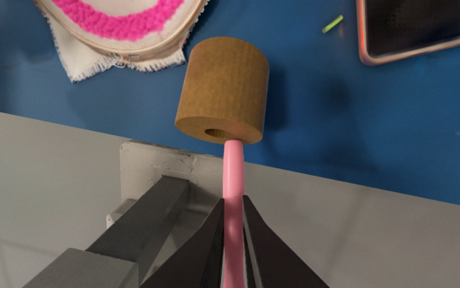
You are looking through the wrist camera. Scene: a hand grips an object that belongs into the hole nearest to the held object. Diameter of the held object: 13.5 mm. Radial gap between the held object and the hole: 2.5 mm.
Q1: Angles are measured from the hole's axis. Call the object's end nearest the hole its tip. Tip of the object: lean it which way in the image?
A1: Right
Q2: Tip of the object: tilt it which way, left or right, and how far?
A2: 8° to the right
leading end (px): (233, 142)
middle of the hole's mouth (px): (218, 133)
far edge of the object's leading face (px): (232, 144)
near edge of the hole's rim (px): (218, 129)
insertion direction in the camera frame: [0.14, -0.96, 0.24]
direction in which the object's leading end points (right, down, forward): [0.00, -0.97, 0.23]
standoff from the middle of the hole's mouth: 0.003 m
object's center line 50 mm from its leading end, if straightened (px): (222, 223)
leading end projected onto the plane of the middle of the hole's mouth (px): (234, 138)
